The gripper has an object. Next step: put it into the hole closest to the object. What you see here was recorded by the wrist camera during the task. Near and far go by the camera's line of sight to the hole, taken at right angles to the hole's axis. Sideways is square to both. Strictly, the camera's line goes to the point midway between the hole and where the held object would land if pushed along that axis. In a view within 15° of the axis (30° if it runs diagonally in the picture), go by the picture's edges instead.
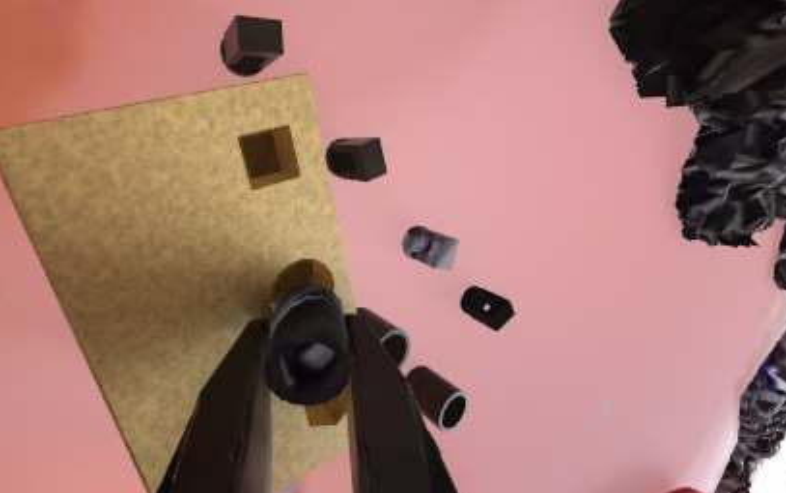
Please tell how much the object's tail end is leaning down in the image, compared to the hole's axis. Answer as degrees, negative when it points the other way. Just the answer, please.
23
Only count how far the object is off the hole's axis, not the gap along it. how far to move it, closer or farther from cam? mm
closer, 2 mm
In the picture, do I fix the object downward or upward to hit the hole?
Fix it upward in the picture.
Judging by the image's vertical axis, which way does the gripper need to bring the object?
Up
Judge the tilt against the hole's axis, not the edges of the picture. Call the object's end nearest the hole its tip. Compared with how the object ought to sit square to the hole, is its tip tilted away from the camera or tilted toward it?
Away from the camera
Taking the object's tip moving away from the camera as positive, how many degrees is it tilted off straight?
10°
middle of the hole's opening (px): (303, 292)
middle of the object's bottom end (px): (309, 306)
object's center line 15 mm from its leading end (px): (308, 352)
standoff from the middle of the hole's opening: 3 mm
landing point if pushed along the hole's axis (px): (304, 301)
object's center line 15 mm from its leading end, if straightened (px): (341, 338)
